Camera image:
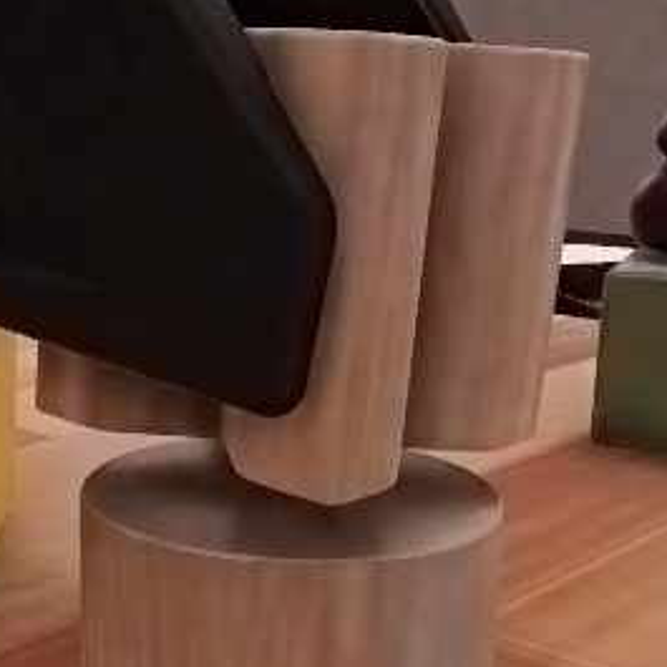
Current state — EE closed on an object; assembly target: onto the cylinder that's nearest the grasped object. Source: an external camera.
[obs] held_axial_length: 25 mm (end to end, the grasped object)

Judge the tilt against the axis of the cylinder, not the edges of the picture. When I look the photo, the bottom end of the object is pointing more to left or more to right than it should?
left
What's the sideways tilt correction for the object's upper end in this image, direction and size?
Left, 3.3°
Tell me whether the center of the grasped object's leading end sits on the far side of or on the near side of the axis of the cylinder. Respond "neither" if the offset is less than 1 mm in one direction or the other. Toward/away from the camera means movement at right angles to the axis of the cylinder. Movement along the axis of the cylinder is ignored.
neither
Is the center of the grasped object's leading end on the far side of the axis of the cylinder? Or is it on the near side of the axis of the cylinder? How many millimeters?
0 mm
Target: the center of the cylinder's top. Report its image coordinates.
(289, 486)
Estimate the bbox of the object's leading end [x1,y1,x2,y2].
[25, 363, 543, 511]
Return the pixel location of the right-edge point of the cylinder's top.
(504, 494)
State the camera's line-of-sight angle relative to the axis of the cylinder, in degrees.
72.9
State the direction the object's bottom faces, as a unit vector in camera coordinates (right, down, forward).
[-0.07, 0.96, 0.26]
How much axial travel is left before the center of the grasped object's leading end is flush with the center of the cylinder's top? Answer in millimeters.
4 mm
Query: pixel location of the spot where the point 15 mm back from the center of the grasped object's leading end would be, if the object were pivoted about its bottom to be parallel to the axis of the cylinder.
(294, 197)
